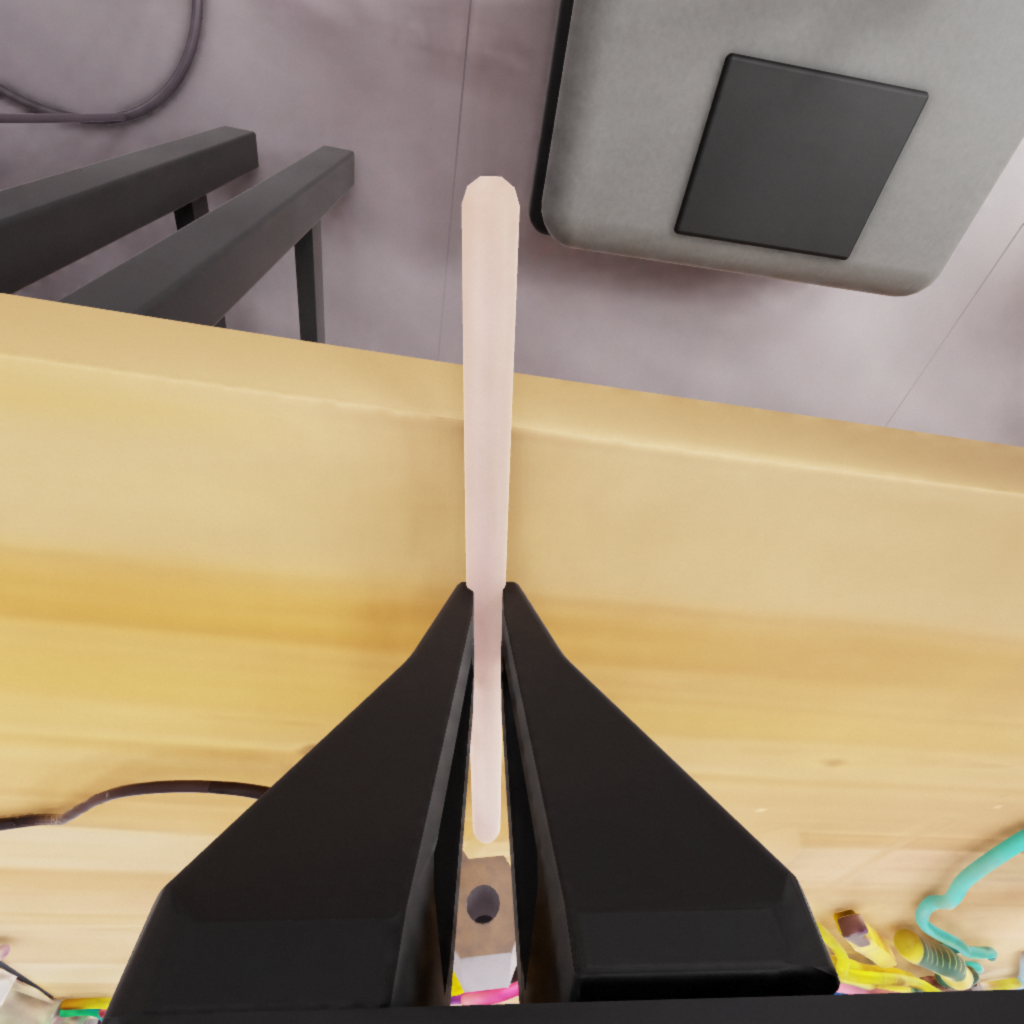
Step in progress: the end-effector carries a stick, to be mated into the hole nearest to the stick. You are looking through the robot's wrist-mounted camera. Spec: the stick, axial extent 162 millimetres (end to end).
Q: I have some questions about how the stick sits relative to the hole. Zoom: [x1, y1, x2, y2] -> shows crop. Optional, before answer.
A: [390, 760, 590, 960]
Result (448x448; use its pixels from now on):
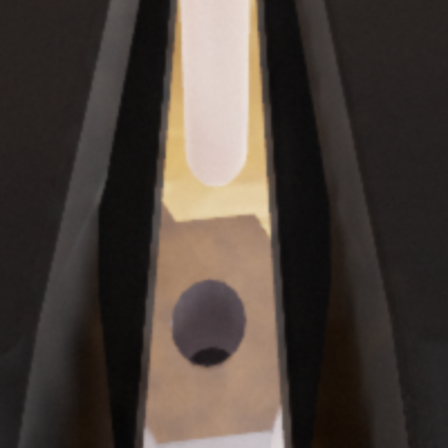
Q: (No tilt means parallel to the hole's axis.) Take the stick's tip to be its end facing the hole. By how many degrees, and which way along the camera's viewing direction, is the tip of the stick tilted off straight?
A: 7° toward the camera
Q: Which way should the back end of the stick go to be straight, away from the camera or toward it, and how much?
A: Toward the camera, 7 degrees.
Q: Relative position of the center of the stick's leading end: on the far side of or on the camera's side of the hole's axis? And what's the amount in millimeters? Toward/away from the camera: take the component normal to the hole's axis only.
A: Far side, 13.2 mm
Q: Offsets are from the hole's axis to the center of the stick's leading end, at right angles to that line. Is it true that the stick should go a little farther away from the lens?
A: No
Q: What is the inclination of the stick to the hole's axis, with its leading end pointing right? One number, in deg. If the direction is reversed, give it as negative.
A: -1
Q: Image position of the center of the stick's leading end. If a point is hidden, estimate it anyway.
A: [216, 166]
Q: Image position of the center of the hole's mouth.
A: [208, 322]
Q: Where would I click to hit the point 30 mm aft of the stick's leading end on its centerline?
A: [217, 29]
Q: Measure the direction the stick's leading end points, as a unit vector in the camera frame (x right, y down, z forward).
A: [-0.03, 0.84, 0.54]
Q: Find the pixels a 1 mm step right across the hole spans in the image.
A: 7.9
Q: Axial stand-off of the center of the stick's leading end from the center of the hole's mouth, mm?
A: 13.5 mm
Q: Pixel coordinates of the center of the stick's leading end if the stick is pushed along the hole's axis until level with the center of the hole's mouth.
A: [216, 206]
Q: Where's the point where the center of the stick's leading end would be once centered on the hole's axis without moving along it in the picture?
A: [207, 285]
